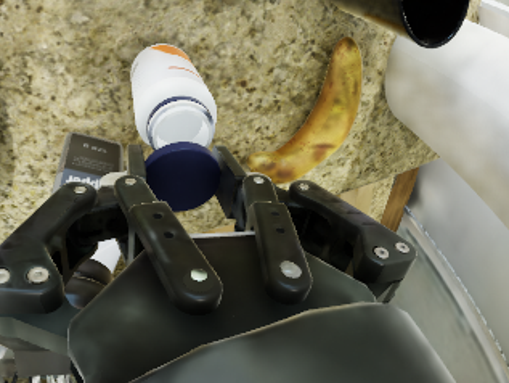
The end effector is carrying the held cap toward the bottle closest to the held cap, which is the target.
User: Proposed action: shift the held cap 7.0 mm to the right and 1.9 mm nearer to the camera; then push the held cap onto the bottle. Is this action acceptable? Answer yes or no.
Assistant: Yes. It's already straight, so go ahead.
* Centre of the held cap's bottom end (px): (179, 174)
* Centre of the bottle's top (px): (183, 137)
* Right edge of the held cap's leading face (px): (218, 164)
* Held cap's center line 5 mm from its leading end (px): (181, 181)
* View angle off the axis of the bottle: 33°
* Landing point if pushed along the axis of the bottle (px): (171, 143)
